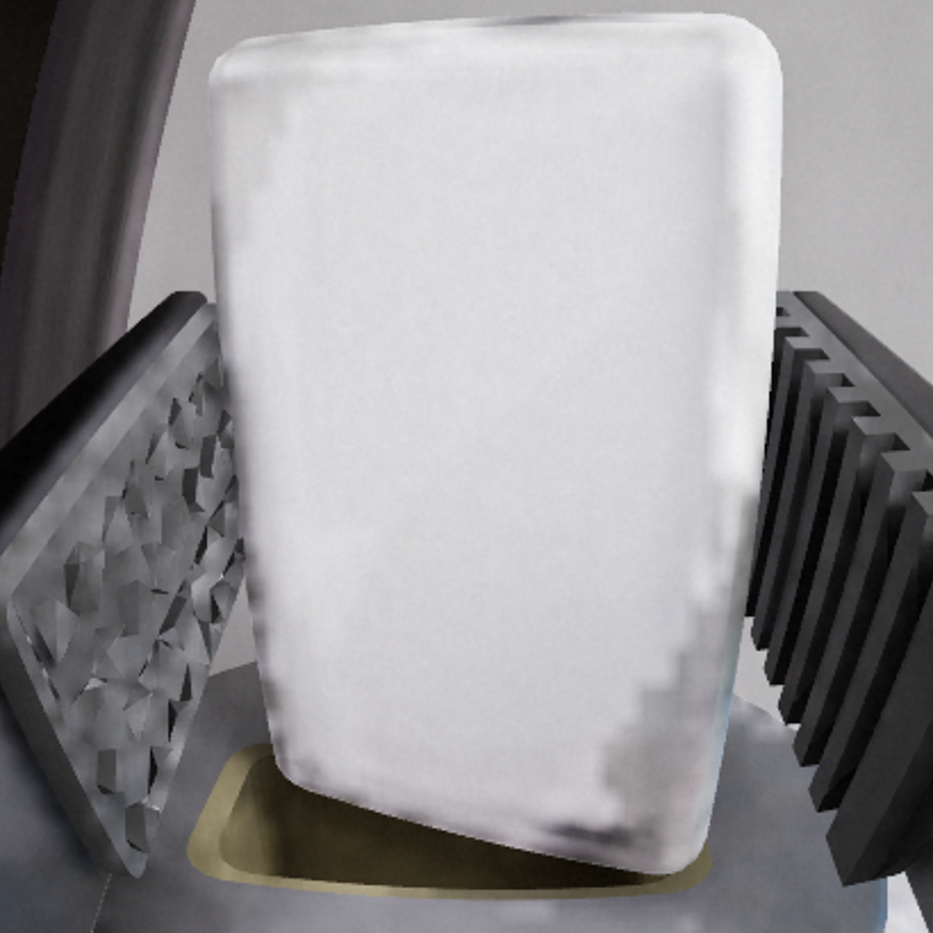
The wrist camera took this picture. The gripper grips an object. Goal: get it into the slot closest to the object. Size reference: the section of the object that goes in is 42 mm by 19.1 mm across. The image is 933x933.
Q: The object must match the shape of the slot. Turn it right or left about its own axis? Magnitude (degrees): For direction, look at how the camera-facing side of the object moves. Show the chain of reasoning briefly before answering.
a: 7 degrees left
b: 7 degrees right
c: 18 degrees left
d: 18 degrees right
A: Across its leading end, its midline runs from (319, 747) to (696, 825)
Matched to the slot, that would run from (299, 784) to (694, 783)
So it's rolled about 18° left
Final answer: d
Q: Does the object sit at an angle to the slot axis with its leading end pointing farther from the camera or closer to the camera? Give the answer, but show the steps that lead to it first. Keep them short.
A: If it were straight, the object would be seen about 52° from end-on
It's seen about 46° from end-on
Its tail end leans 52 - 46 = 6° closer to the camera, so its leading end points farther from the camera
Final answer: Farther
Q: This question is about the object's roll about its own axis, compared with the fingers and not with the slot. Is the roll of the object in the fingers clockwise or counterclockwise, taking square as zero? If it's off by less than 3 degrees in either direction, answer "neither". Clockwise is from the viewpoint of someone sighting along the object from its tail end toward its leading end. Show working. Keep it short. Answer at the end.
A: Across its leading end, its midline runs from (319, 747) to (696, 825)
Square in the fingers, that would run from (298, 786) to (693, 781)
So it's rolled about 19° clockwise
Final answer: Clockwise
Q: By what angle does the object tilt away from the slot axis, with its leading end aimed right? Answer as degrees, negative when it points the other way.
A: 1
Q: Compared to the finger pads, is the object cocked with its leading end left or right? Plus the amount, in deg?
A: 0 degrees
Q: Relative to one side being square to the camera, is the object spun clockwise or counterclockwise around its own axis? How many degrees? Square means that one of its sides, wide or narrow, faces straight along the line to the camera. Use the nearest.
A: Clockwise, 18 degrees
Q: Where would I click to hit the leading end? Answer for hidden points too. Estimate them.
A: (496, 792)
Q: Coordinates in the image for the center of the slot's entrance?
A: (447, 818)
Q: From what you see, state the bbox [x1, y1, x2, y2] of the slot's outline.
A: [205, 747, 687, 881]
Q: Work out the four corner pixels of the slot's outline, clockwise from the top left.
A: (259, 747), (649, 756), (687, 881), (205, 867)
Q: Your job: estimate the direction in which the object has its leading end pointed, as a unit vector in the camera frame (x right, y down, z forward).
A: [0.00, 0.98, 0.20]
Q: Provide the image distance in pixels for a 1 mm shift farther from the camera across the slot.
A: 6.0
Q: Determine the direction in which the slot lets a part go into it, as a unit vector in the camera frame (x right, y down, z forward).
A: [-0.01, 1.00, 0.09]
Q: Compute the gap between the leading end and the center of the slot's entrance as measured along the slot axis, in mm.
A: 3.5 mm
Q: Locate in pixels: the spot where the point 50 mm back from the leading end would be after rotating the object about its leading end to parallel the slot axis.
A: (500, 279)
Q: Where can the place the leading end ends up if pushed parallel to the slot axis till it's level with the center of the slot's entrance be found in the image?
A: (496, 818)
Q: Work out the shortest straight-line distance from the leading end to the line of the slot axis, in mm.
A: 4.9 mm
